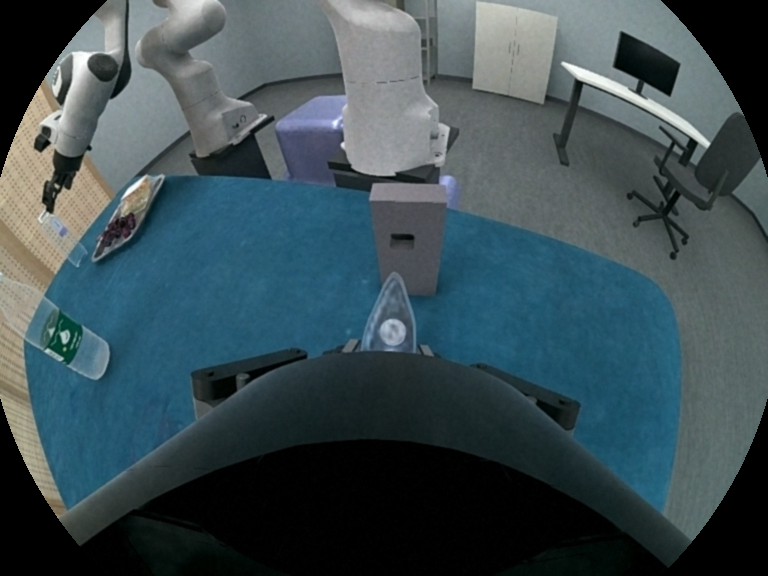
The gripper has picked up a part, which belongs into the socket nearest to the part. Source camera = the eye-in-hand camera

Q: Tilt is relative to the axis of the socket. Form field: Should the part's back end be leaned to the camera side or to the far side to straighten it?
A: The back end should be leaned 5° to the camera side.
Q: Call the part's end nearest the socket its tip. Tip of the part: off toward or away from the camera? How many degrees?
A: Toward, 5°
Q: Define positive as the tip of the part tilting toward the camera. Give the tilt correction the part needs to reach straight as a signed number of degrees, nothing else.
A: -5
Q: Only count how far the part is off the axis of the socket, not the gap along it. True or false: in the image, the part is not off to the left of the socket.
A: False
